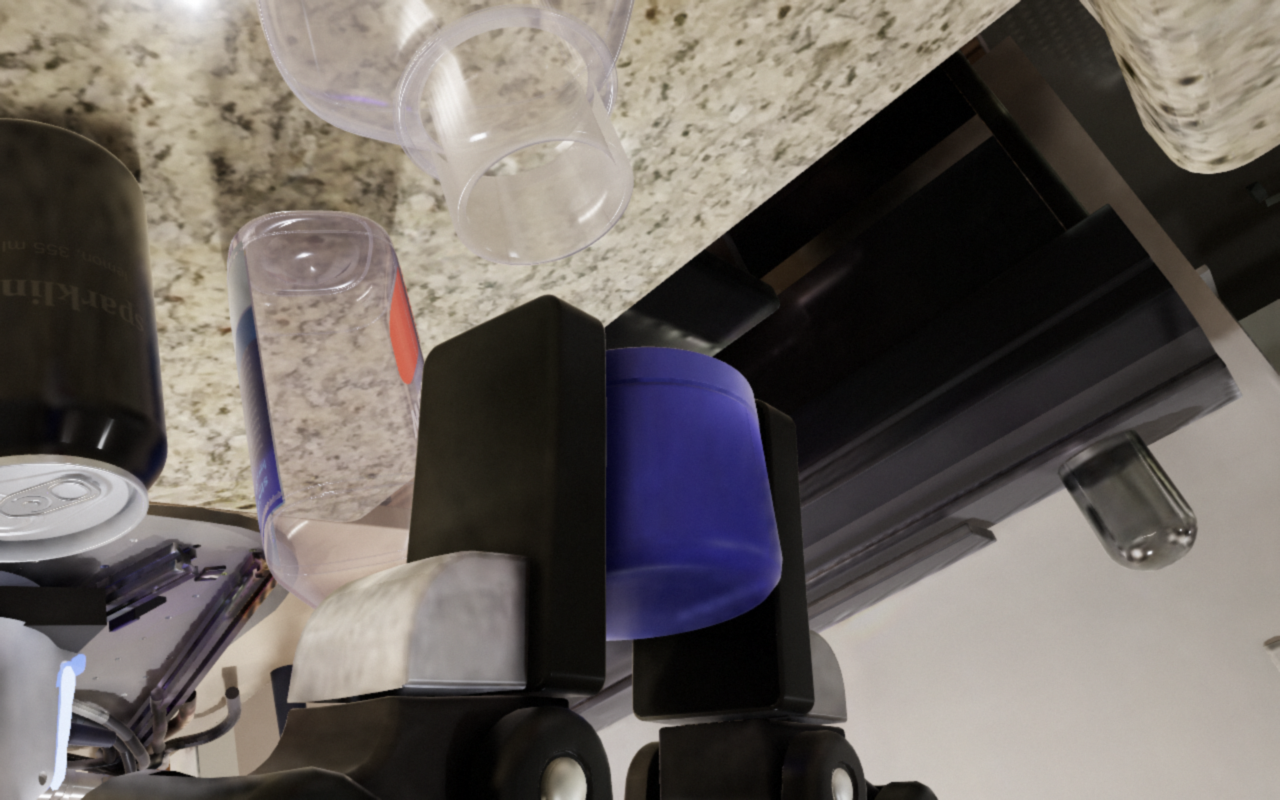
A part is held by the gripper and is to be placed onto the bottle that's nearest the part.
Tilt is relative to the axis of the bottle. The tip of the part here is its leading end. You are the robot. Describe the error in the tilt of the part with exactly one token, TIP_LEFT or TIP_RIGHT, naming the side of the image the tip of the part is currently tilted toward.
TIP_RIGHT
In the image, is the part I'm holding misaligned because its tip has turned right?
Yes
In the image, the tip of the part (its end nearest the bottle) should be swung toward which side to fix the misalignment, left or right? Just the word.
left
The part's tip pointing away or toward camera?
away
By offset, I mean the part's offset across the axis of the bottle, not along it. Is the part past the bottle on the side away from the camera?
Yes
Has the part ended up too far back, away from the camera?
Yes
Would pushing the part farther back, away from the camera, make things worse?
Yes
